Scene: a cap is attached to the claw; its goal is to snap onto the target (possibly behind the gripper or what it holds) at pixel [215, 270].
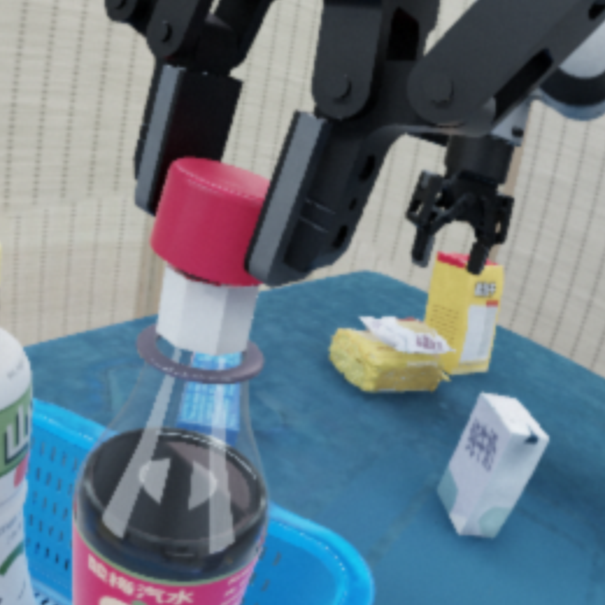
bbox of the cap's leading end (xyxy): [149, 229, 268, 285]
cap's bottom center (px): [209, 255]
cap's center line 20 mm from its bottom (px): [235, 178]
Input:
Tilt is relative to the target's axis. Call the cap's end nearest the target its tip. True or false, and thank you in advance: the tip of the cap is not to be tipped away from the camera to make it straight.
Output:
True
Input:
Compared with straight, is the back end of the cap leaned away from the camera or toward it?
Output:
Toward the camera
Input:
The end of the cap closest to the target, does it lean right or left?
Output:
It leans left.
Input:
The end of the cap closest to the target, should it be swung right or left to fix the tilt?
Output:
It should be swung right.
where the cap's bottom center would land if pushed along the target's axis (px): [206, 272]
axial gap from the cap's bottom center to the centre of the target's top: 4.5 mm
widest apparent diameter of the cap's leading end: 125 px
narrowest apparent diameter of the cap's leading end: 43 px
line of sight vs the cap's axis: 70°
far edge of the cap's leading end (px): [214, 236]
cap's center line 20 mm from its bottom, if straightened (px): [224, 174]
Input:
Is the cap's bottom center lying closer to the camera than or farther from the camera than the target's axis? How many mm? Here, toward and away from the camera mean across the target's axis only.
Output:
closer, 3.0 mm
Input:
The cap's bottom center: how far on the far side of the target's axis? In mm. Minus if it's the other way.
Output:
-3.0
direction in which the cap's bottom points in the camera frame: [-0.27, 0.79, 0.54]
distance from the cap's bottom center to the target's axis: 3.5 mm
